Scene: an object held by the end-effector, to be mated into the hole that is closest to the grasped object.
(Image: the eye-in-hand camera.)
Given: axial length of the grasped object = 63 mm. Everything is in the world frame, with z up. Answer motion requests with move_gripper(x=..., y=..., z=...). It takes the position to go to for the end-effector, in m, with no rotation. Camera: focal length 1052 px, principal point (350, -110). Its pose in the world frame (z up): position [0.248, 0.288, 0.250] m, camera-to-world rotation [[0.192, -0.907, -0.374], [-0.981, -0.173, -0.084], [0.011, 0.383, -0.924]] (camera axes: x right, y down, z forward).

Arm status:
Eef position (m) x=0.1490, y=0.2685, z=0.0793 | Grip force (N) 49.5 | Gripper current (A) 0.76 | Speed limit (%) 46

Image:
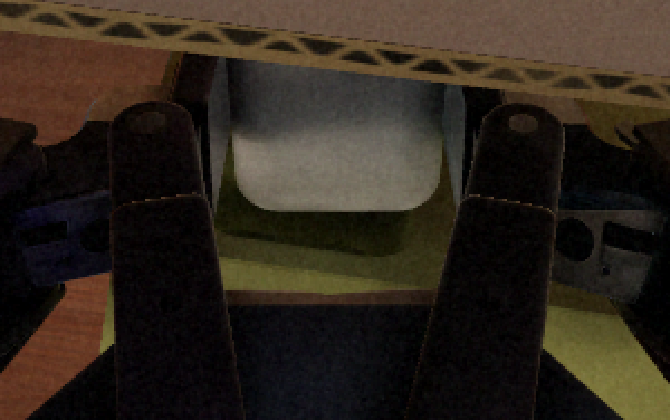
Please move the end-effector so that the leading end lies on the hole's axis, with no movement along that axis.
move_gripper(x=0.1490, y=0.2731, z=0.0812)

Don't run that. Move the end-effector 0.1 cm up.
move_gripper(x=0.1490, y=0.2685, z=0.0803)

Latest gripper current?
0.76 A
